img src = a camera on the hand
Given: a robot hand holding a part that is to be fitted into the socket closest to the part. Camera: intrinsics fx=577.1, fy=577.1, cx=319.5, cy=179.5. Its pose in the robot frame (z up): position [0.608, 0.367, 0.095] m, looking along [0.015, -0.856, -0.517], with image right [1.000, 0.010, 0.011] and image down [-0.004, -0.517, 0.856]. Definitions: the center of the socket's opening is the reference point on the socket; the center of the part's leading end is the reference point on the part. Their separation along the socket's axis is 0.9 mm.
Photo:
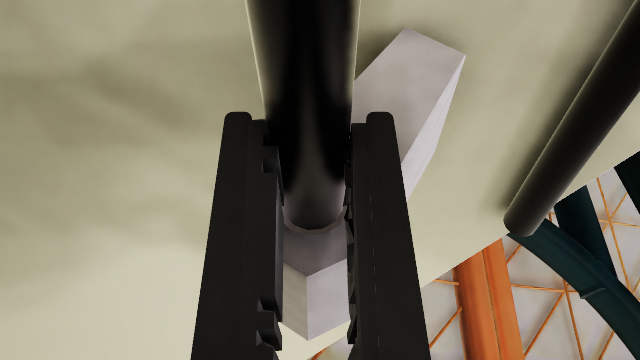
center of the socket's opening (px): [312, 201]
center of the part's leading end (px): [312, 199]
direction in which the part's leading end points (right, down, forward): [0.01, 0.42, 0.91]
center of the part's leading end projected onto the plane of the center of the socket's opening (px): [312, 202]
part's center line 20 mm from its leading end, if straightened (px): [312, 134]
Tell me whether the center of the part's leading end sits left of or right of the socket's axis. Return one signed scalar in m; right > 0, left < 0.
0.000
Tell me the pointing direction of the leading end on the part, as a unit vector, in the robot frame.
[0.02, -0.99, -0.11]
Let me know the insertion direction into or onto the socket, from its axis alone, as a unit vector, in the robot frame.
[0.00, -1.00, 0.00]
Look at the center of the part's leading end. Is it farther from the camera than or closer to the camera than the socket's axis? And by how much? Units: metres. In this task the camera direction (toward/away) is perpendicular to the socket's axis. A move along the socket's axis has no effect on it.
0.000 m
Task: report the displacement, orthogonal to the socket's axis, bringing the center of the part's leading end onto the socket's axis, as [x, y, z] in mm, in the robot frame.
[0.0, 0.0, -0.1]
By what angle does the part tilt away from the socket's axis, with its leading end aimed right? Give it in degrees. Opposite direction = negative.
1
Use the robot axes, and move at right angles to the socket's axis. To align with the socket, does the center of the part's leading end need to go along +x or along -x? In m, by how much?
0.000 m
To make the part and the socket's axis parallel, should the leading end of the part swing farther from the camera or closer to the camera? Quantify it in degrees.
6° closer
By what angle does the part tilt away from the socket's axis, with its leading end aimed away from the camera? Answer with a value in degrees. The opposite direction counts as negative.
6
